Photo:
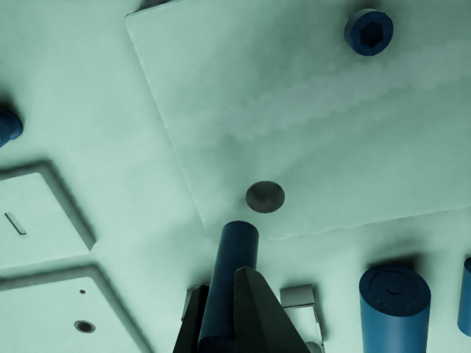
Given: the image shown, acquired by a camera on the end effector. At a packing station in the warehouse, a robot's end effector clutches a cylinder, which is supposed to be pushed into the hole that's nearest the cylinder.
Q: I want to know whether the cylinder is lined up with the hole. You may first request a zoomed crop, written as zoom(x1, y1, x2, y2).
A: zoom(70, 93, 330, 353)
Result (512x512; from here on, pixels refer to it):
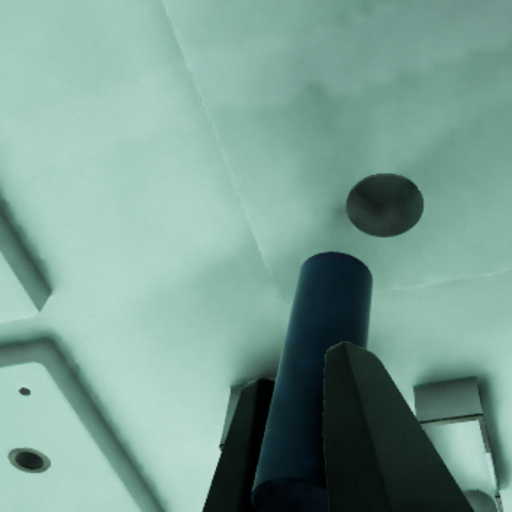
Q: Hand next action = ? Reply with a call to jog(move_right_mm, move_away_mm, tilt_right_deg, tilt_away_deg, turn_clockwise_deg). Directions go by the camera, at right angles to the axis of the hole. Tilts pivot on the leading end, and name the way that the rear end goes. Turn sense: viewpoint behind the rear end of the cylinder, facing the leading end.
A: jog(10.7, -9.5, 5, -5, 0)
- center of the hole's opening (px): [384, 206]
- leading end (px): [335, 277]
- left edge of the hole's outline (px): [346, 206]
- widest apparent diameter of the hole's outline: 77 px
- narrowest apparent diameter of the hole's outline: 63 px
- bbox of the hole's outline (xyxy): [346, 173, 423, 236]
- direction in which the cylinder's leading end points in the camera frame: [0.12, -0.58, 0.81]
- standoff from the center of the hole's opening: 12.6 mm
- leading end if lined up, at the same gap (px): [387, 241]
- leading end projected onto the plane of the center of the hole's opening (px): [337, 241]
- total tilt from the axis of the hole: 7°
